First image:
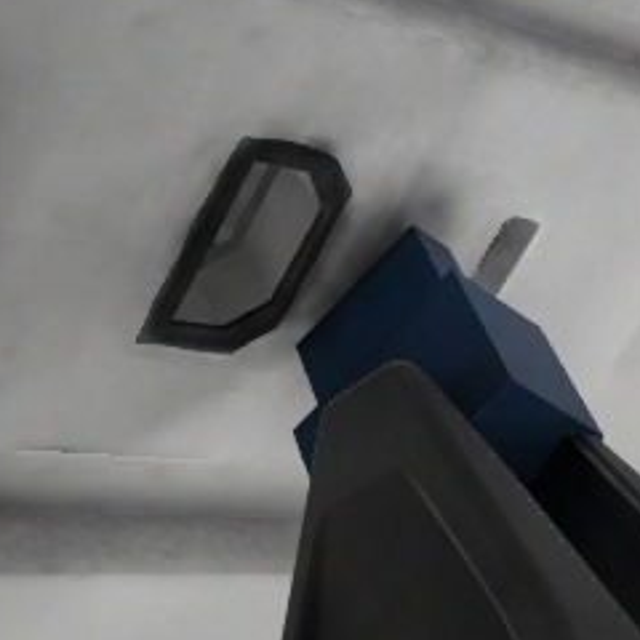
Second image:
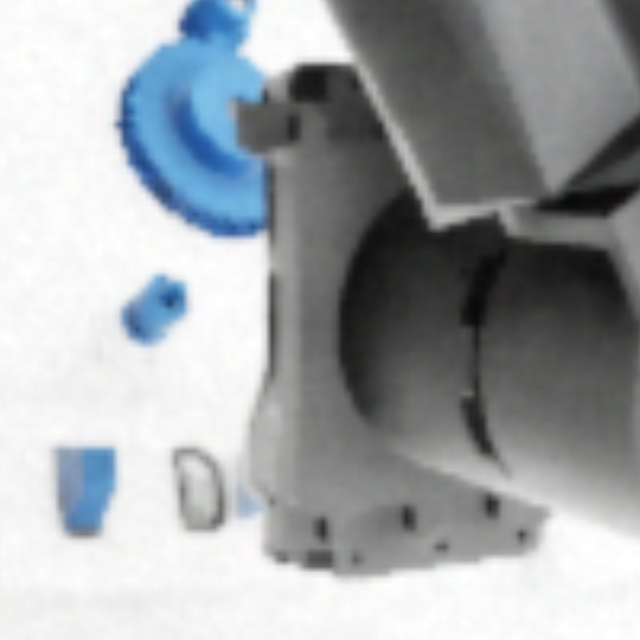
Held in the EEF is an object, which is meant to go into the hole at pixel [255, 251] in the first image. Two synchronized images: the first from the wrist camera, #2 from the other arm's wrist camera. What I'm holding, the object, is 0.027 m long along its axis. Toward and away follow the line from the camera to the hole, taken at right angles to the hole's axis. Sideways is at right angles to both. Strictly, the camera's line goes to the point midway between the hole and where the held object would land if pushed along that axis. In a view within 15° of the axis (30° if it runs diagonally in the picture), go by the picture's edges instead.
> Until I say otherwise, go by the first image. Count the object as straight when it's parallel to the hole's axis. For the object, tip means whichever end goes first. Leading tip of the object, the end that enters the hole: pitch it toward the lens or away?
Toward the lens
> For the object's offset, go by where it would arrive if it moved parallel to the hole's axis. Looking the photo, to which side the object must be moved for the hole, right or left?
Left
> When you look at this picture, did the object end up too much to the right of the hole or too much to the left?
right
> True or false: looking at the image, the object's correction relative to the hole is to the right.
False
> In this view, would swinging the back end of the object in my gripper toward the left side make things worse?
Yes
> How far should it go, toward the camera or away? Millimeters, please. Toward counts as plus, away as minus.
+11.6 mm
